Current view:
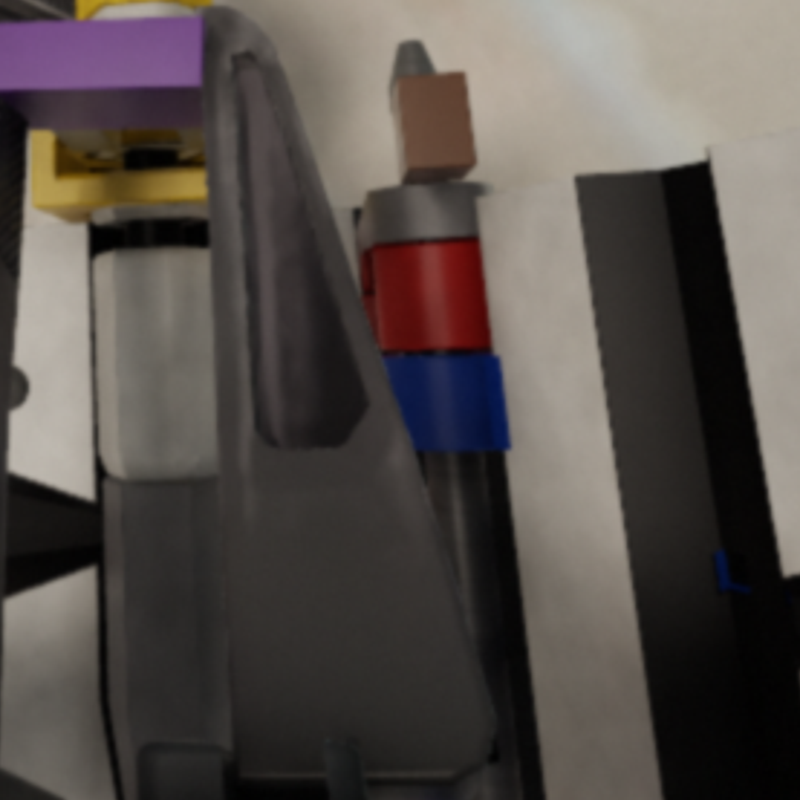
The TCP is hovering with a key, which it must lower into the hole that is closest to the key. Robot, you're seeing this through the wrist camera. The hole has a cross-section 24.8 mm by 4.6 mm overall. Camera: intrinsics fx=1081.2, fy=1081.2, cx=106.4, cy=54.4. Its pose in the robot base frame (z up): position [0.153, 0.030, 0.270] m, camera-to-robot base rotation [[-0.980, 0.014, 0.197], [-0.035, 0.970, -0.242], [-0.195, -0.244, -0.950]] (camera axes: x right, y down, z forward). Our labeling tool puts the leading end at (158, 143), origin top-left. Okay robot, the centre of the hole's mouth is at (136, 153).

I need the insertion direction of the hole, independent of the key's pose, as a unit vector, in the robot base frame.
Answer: [0.00, 0.00, -1.00]

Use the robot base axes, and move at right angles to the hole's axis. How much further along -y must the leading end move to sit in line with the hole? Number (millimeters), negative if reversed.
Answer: -0.9

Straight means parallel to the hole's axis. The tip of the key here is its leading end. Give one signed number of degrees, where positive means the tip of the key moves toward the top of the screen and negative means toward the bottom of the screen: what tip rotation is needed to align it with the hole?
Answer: 4

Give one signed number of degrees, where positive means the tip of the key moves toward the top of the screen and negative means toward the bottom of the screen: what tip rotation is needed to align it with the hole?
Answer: 4

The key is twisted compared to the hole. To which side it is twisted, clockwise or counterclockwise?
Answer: Clockwise

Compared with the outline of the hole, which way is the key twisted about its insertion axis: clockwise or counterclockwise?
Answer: It's twisted clockwise.

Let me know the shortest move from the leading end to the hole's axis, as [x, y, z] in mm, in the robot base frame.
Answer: [3.8, 0.9, 0.0]

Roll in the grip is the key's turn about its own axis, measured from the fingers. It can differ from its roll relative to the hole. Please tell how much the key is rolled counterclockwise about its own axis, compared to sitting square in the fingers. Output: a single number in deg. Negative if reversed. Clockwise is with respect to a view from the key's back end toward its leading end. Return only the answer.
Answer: -6

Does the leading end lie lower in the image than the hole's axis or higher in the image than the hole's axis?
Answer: higher

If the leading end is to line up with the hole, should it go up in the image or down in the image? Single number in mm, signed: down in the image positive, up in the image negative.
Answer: +0.8

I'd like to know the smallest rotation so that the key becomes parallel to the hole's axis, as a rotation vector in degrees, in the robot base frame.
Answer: [-3, -1, 0]
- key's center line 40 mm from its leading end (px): (97, 60)
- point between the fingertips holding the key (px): (108, 56)
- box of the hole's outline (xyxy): [54, 126, 221, 179]
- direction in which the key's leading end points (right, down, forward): [0.21, 0.30, 0.93]
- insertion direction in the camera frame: [0.19, 0.24, 0.95]

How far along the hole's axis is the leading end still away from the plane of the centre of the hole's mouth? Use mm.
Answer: Unclear when looking along the axis: about 0 to 13 mm. A look from the side would help.
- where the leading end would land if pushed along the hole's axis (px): (161, 146)
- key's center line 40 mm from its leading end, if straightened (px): (103, 81)
